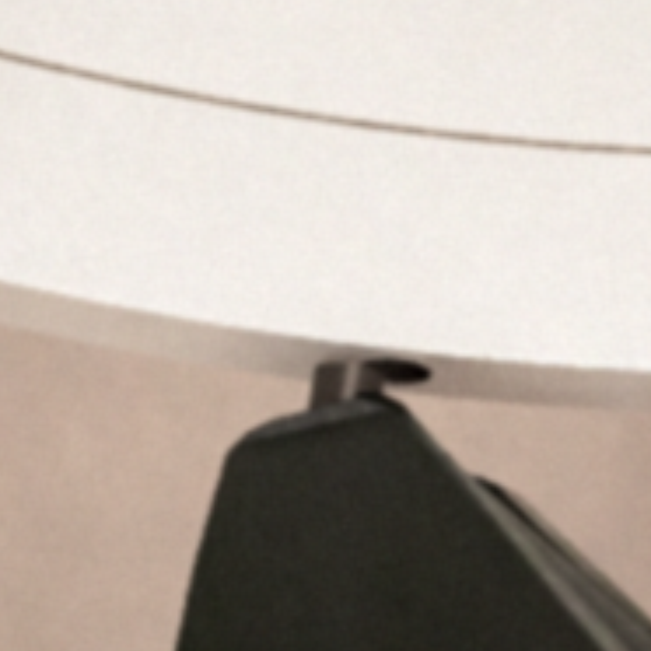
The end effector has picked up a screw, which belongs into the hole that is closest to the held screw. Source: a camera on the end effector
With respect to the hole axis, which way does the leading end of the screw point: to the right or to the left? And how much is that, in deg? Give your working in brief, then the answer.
Leading end at x=348, y=374
10 mm back along its center line: x=327, y=539
If it were straight, that would be at x=333, y=539
The difference has a component of 6.4 px to the left
At about 17.6 px/mm, that's 6.4 / 17.6 = 0.4 mm
Its tail end leans asin(0.4 / 10) = 2° that way, so its leading end points to the right
=> Right, 2°
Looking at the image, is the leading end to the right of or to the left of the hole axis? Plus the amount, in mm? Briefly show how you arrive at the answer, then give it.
Leading end at x=348, y=374, hole at x=394, y=371
Gap along the axis ≈ 1.2 mm
Pushed straight in, it lands at x=350, y=354
Its miss has a component of 45.4 px to the left
Scale that way ≈ 17.05 px/mm
Offset = 45.4 / 17.05 = 2.7 mm
=> Left, 2.7 mm
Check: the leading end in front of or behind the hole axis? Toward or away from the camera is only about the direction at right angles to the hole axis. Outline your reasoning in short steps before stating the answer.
Leading end at x=348, y=374, hole at x=394, y=371
Gap along the axis ≈ 1.2 mm
Pushed straight in, it lands at x=350, y=354
Its miss has a component of 12.6 px toward the viewer
Scale that way ≈ 5.75 px/mm
Offset = 12.6 / 5.75 = 2.2 mm
=> In front
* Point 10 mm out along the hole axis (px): x=380, y=533
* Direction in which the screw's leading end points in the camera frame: [0.13, -0.94, 0.32]
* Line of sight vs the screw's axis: 71°
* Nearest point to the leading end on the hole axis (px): x=393, y=390
